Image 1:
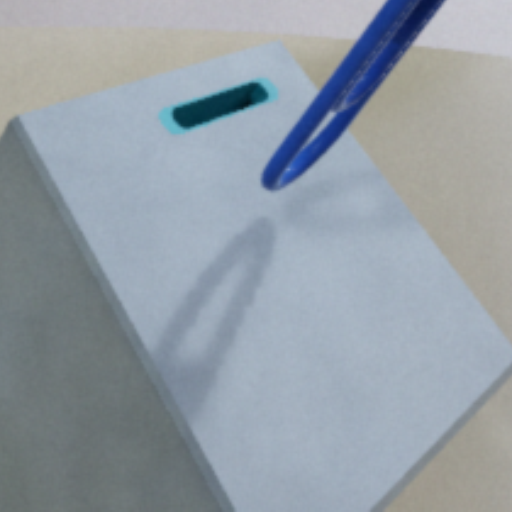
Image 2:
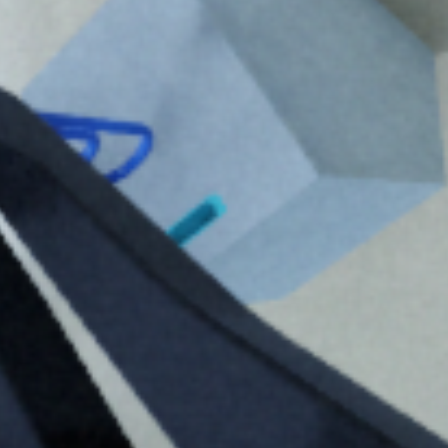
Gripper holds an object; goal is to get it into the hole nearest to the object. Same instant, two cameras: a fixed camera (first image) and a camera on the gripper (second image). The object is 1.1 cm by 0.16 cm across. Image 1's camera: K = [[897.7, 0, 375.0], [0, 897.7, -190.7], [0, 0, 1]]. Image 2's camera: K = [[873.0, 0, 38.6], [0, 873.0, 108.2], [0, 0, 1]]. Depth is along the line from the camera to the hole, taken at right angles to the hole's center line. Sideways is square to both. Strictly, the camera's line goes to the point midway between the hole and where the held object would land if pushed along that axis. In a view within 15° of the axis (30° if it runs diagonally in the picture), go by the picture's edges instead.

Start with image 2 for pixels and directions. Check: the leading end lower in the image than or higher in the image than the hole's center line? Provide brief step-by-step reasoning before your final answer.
Leading end at (141, 158), hole at (181, 233)
Gap along the axis ≈ 2.6 mm
Pushed straight in, it lands at (153, 159)
Its miss has a component of 73.1 px up in the image
Scale that way ≈ 8.04 px/mm
Offset = 73.1 / 8.04 = 9.1 mm
Final answer: higher
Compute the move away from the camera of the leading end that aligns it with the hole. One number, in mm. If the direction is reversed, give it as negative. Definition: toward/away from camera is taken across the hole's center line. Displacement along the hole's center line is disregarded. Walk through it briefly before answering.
Image 2: leading end at (141, 158), hole at (181, 233)
Image 1: leading end at (282, 180), hole at (222, 104)
Let g be the gap along the axis, d the offset away from image 2's camera, and s the offset downward in image 2
s ≈ -9.1 mm
In image 2 it looks 4.4 mm out along the axis: 0.56 g + 0.83 d + 0.06 s = 4.4
In image 1 it looks 7.9 mm across the axis (right is positive): 0.89 d - 0.45 s = 7.9
Solving: g = 2.5 mm, d = 4.3 mm
Final answer: -4.3
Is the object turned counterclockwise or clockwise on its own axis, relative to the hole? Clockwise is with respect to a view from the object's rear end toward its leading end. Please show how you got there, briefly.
Across its leading end, its midline runs from (124, 178) to (159, 137)
Matched to the hole, that would run from (122, 175) to (161, 140)
So it's rolled about 7° counterclockwise
Final answer: counterclockwise
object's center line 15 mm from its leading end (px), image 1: (371, 61)
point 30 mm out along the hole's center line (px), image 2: (7, 237)
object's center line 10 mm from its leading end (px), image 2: (90, 154)
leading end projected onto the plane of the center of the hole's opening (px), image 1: (268, 199)
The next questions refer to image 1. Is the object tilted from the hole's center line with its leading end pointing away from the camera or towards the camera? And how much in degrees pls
1° towards
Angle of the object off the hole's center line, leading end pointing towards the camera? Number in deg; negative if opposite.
1
